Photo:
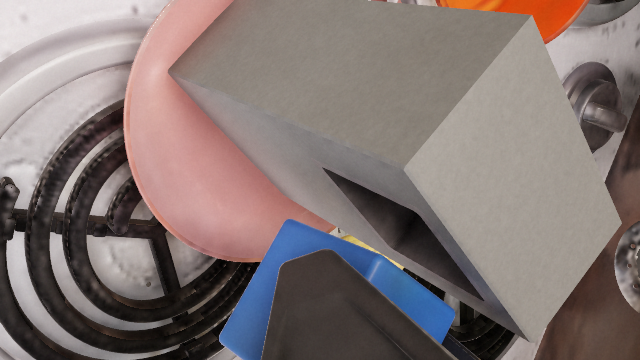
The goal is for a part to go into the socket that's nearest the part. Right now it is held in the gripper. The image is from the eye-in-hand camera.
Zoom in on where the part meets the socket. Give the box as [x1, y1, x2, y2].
[200, 10, 550, 360]
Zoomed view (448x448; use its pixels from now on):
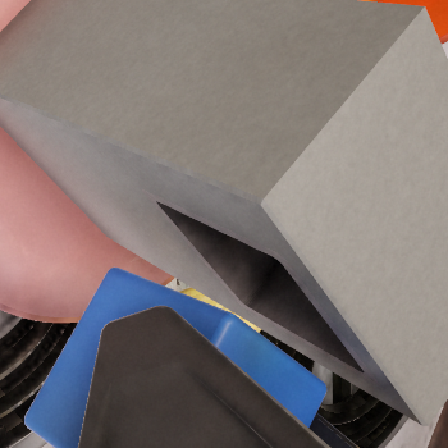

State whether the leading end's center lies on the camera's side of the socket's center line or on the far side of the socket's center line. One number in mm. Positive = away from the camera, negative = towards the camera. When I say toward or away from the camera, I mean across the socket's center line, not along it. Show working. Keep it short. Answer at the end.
Leading end at (220, 323), socket at (258, 285)
Gap along the axis ≈ 9.5 mm
Pushed straight in, it lands at (255, 280)
Its miss has a component of 2.8 px towards the camera
Scale that way ≈ 1.22 px/mm
Offset = 2.8 / 1.22 = 2.3 mm
Final answer: -2.3

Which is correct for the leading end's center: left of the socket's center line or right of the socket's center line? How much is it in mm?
Left, 0.9 mm

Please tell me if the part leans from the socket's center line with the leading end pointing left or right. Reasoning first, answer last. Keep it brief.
Leading end at (220, 323)
10 mm back along its center line: (191, 378)
If it were straight, that would be at (181, 371)
The difference has a component of 12.1 px right
At about 6.26 px/mm, that's 12.1 / 6.26 = 1.9 mm
Its tail end leans asin(1.9 / 10) = 11° that way, so its leading end points left
Final answer: Left

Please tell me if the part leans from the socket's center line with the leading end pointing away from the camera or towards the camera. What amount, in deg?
Towards, 1°
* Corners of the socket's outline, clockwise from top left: (153, 199), (278, 259), (366, 375), (243, 304)
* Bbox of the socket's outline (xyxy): [153, 199, 366, 375]
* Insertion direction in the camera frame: [0.64, -0.74, 0.18]
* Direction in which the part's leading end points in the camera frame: [0.48, -0.85, 0.19]
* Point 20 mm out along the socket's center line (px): (182, 377)
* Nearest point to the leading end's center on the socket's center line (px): (222, 328)
